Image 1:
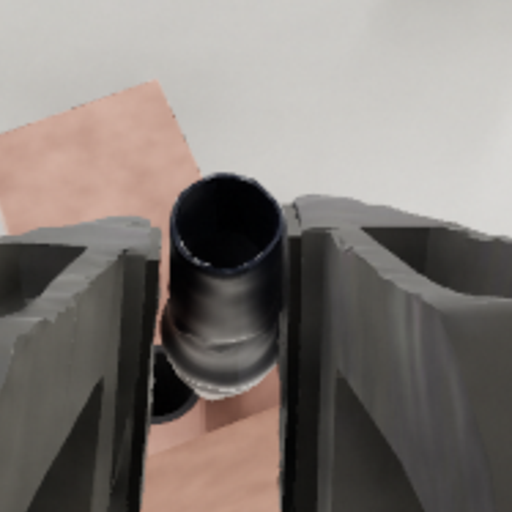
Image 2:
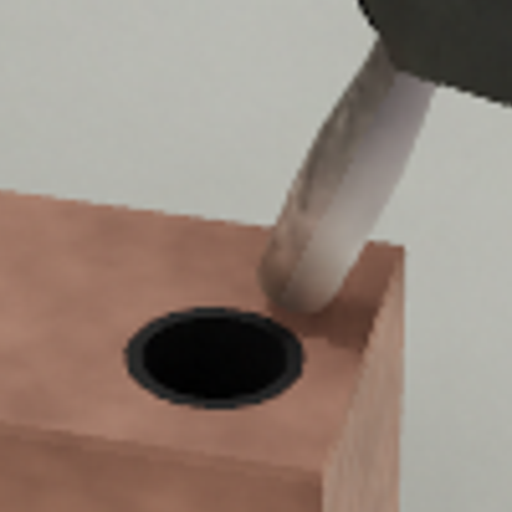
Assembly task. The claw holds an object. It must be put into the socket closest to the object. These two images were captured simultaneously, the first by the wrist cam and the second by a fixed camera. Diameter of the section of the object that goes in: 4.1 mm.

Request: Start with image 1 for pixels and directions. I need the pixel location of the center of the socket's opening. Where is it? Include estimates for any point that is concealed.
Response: (157, 383)

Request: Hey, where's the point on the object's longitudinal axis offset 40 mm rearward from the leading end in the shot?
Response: (217, 226)

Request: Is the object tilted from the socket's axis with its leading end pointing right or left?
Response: left

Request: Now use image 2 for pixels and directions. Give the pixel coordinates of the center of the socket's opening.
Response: (214, 357)

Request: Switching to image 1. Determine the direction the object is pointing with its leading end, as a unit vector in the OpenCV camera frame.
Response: [-0.06, 0.40, 0.91]

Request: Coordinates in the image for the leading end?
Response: (212, 382)

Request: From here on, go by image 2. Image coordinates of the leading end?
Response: (288, 297)

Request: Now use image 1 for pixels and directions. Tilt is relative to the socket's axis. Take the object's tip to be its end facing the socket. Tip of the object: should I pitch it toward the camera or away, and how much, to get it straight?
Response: Toward, 19°

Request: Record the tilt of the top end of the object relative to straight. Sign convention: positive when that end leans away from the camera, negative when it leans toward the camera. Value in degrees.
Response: -19°

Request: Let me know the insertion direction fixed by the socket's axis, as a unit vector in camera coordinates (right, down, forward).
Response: [0.08, 0.66, 0.75]

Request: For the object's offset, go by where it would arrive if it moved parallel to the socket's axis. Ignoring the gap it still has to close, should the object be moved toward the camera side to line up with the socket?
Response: No

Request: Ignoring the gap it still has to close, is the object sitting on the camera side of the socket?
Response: Yes

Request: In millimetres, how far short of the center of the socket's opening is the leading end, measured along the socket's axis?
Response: 0.8 mm

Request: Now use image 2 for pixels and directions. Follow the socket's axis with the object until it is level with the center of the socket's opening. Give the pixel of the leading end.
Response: (287, 311)

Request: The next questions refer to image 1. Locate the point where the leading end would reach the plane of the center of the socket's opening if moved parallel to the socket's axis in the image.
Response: (214, 387)

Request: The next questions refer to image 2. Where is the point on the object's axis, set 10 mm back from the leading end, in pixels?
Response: (368, 120)
